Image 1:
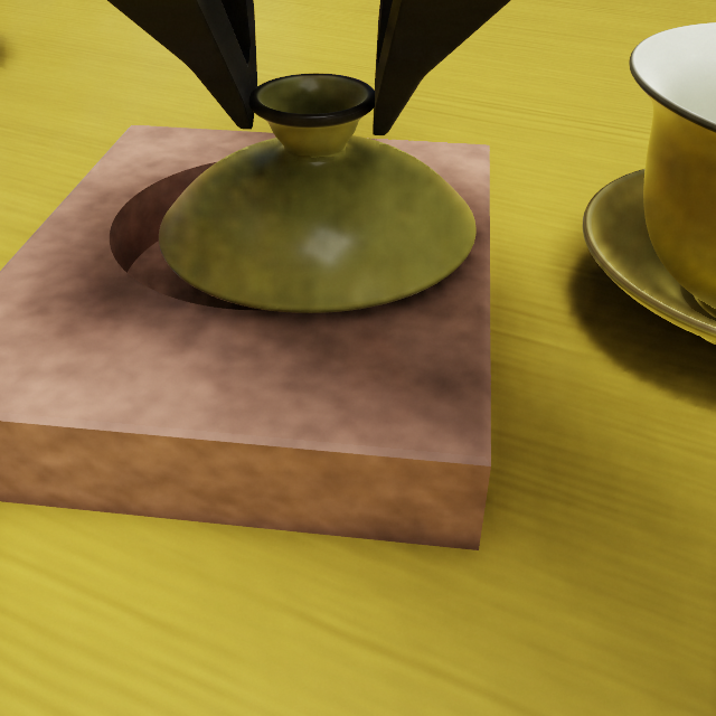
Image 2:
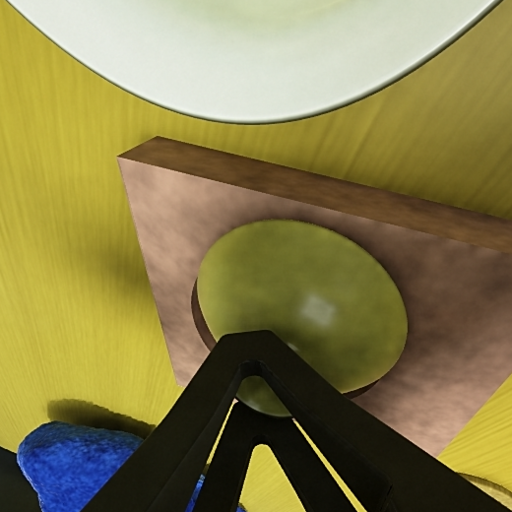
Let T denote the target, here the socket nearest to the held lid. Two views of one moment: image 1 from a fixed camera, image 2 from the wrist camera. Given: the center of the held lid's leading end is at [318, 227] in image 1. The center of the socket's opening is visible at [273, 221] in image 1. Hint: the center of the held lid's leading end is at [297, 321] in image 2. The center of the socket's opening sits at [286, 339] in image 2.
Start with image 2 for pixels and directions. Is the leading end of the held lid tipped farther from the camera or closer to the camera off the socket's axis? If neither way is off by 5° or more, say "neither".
neither

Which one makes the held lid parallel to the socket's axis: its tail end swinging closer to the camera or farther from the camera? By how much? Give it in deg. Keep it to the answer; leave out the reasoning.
Closer, 1°

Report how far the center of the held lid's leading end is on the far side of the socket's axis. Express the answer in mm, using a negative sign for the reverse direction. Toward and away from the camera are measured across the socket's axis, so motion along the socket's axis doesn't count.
-12.5

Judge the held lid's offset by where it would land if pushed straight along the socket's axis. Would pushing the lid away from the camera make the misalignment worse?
No
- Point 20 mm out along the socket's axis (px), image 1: [268, 144]
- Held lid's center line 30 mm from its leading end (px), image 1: [313, 106]
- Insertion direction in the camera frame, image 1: [-0.01, 0.79, 0.61]
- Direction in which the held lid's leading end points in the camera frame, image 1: [0.01, 0.80, 0.60]
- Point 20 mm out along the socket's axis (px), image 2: [269, 377]
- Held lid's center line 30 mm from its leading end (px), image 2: [269, 384]
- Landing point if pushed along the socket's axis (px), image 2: [298, 319]
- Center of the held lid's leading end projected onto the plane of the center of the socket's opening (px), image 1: [318, 231]
